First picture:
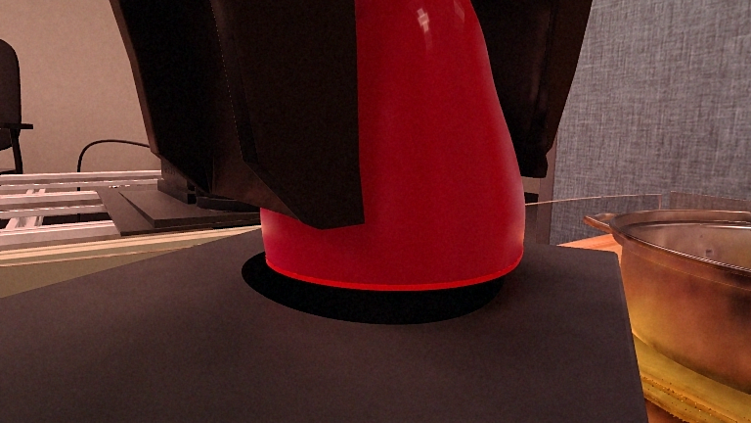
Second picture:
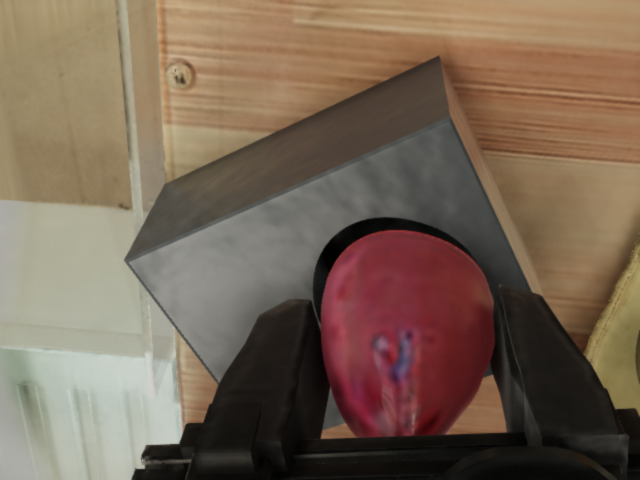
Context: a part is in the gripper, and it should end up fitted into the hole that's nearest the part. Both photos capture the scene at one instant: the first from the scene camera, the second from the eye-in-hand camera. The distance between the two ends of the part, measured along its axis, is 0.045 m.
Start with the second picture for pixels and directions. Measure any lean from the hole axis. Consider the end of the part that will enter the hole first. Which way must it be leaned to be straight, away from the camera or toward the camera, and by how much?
Toward the camera, 4°
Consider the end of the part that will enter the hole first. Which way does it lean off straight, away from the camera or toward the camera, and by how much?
Away from the camera, 4°
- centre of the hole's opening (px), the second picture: (393, 293)
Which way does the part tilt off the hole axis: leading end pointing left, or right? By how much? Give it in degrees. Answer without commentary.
1° right
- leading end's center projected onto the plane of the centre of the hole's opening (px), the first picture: (396, 268)
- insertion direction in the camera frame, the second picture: [0.07, -0.52, 0.85]
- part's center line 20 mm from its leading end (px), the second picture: (402, 355)
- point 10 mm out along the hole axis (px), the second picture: (393, 318)
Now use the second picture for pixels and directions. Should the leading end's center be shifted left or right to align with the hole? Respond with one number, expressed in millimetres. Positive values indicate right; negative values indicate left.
-2
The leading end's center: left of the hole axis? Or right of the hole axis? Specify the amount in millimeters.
2 mm right
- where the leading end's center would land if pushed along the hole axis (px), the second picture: (401, 301)
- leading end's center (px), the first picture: (397, 251)
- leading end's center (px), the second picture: (401, 307)
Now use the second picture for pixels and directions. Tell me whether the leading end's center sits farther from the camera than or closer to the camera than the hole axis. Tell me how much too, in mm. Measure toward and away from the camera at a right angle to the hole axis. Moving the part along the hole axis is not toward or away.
2 mm farther
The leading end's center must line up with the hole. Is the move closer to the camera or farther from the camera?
closer
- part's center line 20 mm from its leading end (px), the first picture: (392, 122)
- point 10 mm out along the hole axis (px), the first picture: (378, 205)
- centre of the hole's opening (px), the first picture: (377, 267)
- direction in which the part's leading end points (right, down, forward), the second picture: [0.09, -0.46, 0.89]
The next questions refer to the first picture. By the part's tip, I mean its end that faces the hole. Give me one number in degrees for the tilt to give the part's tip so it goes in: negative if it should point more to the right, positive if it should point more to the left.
+3°
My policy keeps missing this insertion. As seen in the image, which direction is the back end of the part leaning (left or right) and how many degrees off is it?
Left, 3 degrees
